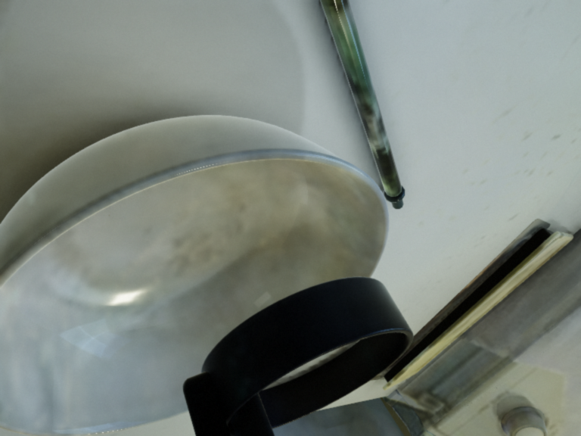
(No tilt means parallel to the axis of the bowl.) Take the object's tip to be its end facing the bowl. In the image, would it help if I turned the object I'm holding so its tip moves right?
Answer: No

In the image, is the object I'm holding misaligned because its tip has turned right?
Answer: Yes

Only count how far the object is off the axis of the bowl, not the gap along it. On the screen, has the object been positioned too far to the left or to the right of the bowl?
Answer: It has been positioned too far to the right.

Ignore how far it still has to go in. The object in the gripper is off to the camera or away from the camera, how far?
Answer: To the camera, 32 mm.

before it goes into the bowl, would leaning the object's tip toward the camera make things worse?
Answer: yes
